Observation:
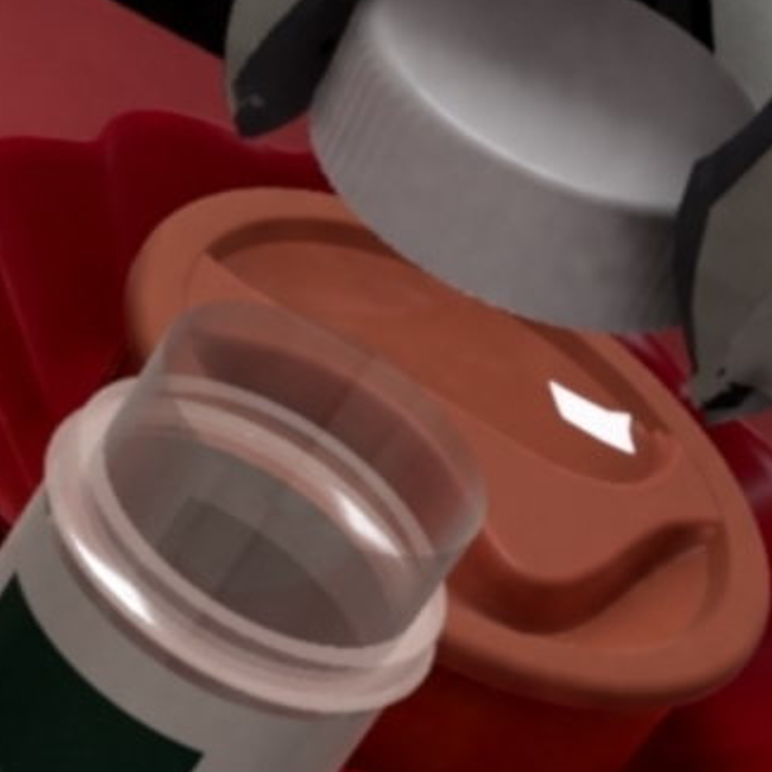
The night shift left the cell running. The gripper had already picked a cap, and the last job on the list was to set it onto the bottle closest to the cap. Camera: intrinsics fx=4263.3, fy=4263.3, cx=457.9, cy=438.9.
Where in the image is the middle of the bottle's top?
(265, 516)

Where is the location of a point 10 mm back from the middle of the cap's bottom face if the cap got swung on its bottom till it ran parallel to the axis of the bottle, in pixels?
(575, 111)

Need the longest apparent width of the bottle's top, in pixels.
421 px

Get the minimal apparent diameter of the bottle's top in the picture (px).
218 px

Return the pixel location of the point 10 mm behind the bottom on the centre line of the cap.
(560, 106)

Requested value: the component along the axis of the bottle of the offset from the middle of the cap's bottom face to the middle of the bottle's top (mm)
44.2 mm

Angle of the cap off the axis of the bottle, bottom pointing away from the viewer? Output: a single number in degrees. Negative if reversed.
4

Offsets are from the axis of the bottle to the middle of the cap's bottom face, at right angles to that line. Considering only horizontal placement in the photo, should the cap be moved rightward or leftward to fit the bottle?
It should be moved leftward.

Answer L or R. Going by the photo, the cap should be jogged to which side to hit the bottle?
L

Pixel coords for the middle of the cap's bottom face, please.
(519, 194)

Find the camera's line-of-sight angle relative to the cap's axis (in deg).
61°

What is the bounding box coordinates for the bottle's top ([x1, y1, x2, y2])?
[75, 372, 448, 669]

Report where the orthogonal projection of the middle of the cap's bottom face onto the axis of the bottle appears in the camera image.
(496, 173)

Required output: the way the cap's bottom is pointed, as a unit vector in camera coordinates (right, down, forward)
[-0.37, 0.76, 0.54]

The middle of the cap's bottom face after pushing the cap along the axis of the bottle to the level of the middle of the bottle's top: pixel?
(286, 537)

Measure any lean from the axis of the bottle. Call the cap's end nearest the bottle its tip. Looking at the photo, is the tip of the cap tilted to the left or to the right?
To the right.

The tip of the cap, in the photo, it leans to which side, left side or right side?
right

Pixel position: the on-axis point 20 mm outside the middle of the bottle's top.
(366, 366)

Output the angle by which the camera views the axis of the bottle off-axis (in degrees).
59°

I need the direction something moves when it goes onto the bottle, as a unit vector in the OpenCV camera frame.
[-0.50, 0.72, 0.49]

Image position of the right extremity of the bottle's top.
(441, 635)
